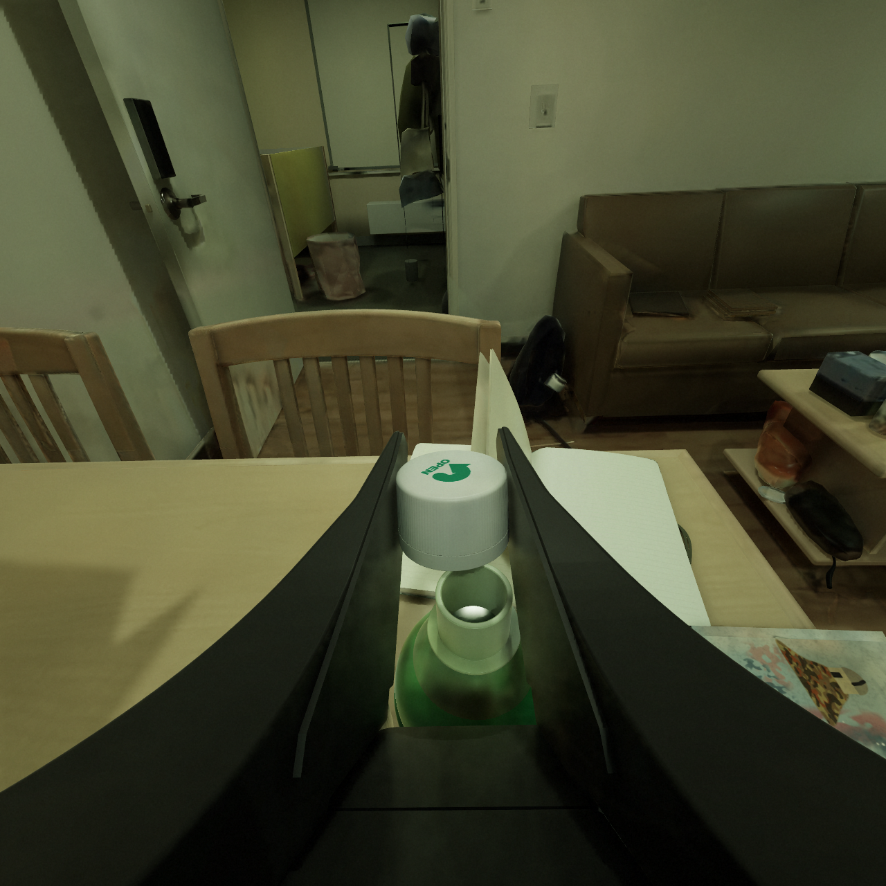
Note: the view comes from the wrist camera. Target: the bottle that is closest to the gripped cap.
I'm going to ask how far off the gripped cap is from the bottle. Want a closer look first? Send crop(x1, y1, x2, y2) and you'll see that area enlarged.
crop(350, 420, 630, 700)
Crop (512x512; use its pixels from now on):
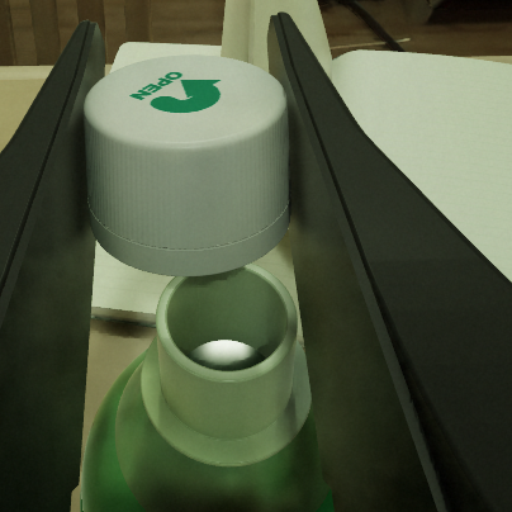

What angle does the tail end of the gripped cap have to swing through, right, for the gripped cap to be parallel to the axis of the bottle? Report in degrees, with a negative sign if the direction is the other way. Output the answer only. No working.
+0.8

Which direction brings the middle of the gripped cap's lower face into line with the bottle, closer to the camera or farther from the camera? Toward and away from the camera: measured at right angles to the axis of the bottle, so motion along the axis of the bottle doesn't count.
farther

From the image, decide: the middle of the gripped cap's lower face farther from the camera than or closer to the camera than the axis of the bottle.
closer

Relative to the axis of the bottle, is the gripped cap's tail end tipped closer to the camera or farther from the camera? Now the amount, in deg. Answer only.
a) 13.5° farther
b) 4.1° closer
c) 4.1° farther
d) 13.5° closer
a

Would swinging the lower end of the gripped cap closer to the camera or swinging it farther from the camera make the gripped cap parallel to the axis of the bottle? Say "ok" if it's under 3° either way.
farther
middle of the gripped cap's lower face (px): (190, 211)
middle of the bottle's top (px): (226, 314)
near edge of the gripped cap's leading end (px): (188, 278)
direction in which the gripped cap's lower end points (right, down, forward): [0.05, 0.92, 0.39]
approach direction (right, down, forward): [0.04, 0.80, 0.59]
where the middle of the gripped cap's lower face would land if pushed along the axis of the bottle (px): (194, 319)
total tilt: 13.6°
